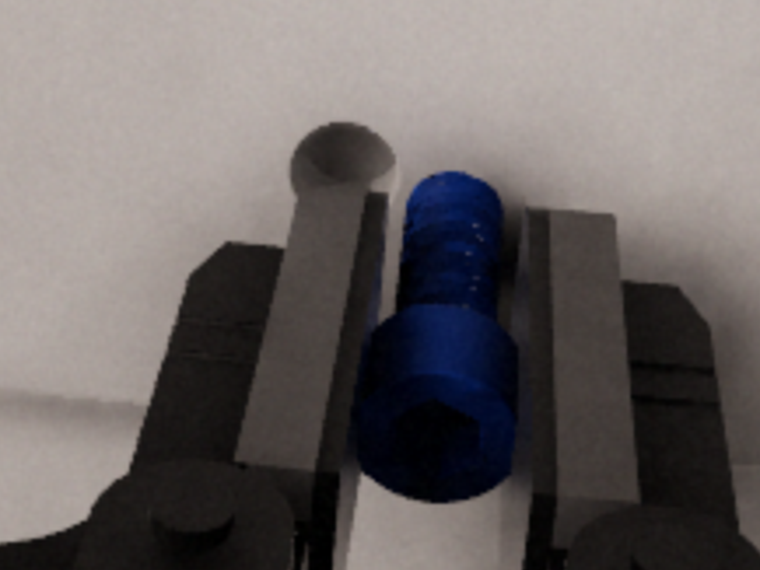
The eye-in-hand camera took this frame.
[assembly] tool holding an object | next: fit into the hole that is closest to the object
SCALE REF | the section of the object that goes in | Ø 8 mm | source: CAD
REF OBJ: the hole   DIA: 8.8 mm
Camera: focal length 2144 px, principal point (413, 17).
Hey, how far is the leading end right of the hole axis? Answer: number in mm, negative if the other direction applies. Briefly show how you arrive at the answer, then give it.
Leading end at (455, 207), hole at (344, 174)
Gap along the axis ≈ 1.5 mm
Pushed straight in, it lands at (455, 200)
Its miss has a component of 113.8 px right
Scale that way ≈ 12.03 px/mm
Offset = 113.8 / 12.03 = 9.5 mm
So: +9.5

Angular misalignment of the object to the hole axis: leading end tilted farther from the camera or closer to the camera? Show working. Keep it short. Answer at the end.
If it were straight, the object would be seen about 22° from end-on
It's seen about 36° from end-on
Its rear end leans 36 - 22 = 14° farther from the camera, so its leading end points closer to the camera
So: closer

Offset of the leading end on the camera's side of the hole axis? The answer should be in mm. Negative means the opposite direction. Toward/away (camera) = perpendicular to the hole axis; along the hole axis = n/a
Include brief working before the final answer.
Leading end at (455, 207), hole at (344, 174)
Gap along the axis ≈ 1.5 mm
Pushed straight in, it lands at (455, 200)
Its miss has a component of 9.4 px farther from the camera
Scale that way ≈ 11.21 px/mm
Offset = 9.4 / 11.21 = 0.8 mm
So: -0.8
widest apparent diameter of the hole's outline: 107 px
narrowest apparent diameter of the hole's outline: 99 px
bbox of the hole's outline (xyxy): [291, 124, 397, 223]
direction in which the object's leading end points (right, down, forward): [0.07, -0.52, 0.85]
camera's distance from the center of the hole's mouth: 17.9 cm
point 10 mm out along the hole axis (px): (334, 220)
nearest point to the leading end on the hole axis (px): (343, 180)
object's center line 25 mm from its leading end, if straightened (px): (444, 338)
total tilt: 14°
